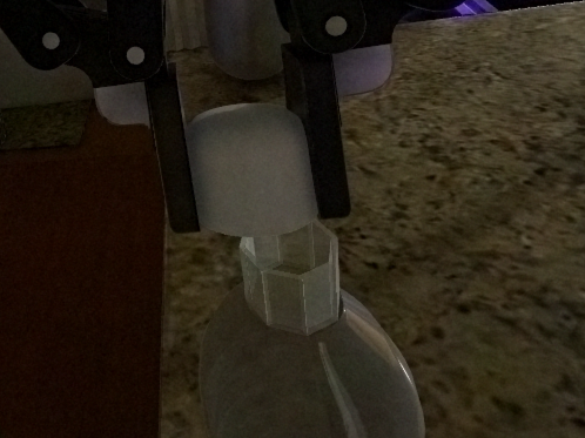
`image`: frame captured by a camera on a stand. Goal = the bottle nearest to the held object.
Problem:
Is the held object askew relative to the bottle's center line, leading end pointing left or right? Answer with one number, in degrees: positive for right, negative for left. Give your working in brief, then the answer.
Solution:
Leading end at (253, 207)
20 mm back along its center line: (241, 127)
If it were straight, that would be at (245, 137)
The difference has a component of 3.7 px left
At about 4.55 px/mm, that's 3.7 / 4.55 = 0.8 mm
Its upper end leans asin(0.8 / 20) = 2° that way, so its leading end points right
So: 2
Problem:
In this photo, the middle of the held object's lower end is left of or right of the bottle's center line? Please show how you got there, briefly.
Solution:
Leading end at (253, 207), bottle at (287, 242)
Gap along the axis ≈ 12.9 mm
Pushed straight on, it lands at (258, 248)
Its miss has a component of 29.3 px left
Scale that way ≈ 4.29 px/mm
Offset = 29.3 / 4.29 = 6.8 mm
So: left
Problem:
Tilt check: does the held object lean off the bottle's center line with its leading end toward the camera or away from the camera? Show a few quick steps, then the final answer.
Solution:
Leading end at (253, 207)
20 mm back along its center line: (241, 127)
If it were straight, that would be at (245, 137)
The difference has a component of 13.1 px away from the camera
At about 2.46 px/mm, that's 13.1 / 2.46 = 5.3 mm
Its upper end leans asin(5.3 / 20) = 15° that way, so its leading end points toward the camera
So: toward
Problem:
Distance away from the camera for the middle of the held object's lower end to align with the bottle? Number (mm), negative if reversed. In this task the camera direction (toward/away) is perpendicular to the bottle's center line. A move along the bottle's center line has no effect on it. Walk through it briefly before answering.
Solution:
Leading end at (253, 207), bottle at (287, 242)
Gap along the axis ≈ 12.9 mm
Pushed straight on, it lands at (258, 248)
Its miss has a component of 7.6 px toward the camera
Scale that way ≈ 3.06 px/mm
Offset = 7.6 / 3.06 = 2.5 mm
So: 2.5
